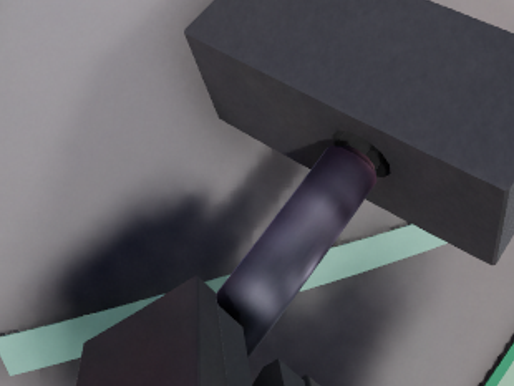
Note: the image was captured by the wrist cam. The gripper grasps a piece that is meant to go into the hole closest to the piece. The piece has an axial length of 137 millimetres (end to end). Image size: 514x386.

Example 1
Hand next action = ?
It's lined up and straight, so slide it straight in.
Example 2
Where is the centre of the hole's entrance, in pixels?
(361, 154)
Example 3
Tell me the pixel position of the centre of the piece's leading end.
(356, 158)
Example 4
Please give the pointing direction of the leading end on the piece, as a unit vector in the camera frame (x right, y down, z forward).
[0.60, -0.65, 0.47]
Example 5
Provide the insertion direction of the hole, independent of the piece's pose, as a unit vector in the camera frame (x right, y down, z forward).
[0.61, -0.65, 0.46]
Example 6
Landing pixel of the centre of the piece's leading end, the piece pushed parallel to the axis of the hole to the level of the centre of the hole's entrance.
(360, 154)
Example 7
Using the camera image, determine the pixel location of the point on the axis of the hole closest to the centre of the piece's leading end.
(357, 158)
